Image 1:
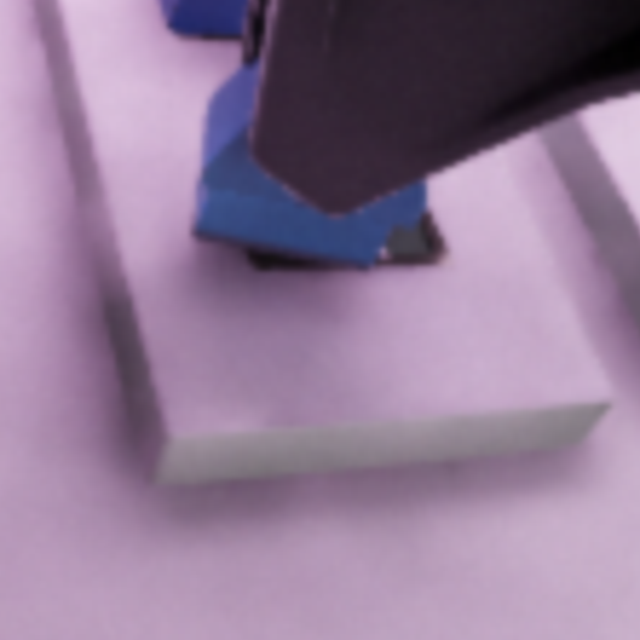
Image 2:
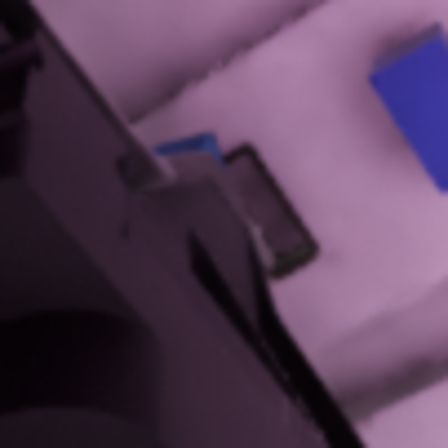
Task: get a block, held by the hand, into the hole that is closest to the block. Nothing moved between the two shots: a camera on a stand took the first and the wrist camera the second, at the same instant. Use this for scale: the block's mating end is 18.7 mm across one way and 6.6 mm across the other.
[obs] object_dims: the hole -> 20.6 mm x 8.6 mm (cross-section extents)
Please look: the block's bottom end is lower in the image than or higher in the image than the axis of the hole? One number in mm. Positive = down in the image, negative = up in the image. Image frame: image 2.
-5.3
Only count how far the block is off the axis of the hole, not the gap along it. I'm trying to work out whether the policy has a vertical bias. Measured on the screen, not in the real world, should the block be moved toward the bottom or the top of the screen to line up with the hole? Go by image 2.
Bottom
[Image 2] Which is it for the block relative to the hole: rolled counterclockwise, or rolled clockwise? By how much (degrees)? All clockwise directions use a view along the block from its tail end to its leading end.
Clockwise, 15 degrees
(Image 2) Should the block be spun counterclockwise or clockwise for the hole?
Counterclockwise
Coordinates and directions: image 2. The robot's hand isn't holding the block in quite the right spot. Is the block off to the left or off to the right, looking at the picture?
It's off to the left.
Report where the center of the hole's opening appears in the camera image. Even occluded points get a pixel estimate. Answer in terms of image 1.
(340, 226)
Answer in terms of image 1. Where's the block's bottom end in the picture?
(281, 231)
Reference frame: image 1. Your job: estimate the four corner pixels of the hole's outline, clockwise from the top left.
(240, 196), (411, 197), (437, 255), (261, 259)
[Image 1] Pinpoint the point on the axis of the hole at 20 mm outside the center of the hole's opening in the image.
(405, 90)
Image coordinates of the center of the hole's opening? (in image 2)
(258, 214)
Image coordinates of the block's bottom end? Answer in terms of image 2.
(212, 185)
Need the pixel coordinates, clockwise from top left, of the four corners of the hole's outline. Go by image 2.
(205, 176), (247, 152), (311, 252), (269, 275)
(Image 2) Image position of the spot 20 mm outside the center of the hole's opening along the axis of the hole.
(238, 249)
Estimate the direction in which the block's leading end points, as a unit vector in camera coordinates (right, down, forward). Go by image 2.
[0.30, -0.22, 0.93]
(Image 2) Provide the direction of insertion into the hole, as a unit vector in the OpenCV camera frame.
[0.29, -0.21, 0.93]
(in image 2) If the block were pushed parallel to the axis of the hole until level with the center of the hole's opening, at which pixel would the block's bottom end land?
(216, 181)
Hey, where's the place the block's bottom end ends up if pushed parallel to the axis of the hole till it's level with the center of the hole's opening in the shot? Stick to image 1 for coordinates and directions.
(273, 250)
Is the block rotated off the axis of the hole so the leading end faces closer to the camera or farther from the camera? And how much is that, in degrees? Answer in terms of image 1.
Farther, 1 degree
